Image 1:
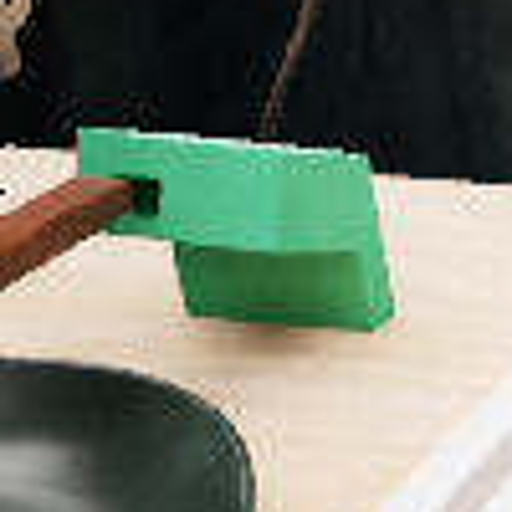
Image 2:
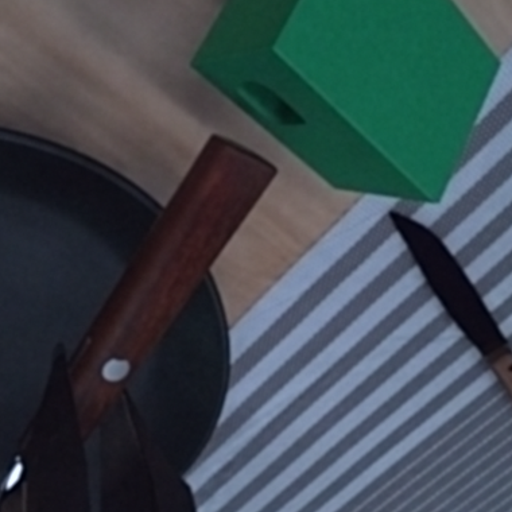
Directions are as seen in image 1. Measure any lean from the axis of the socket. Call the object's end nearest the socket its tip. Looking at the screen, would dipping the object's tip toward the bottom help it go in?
Yes
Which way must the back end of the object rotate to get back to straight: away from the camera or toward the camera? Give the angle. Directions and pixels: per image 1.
Away from the camera, 6°
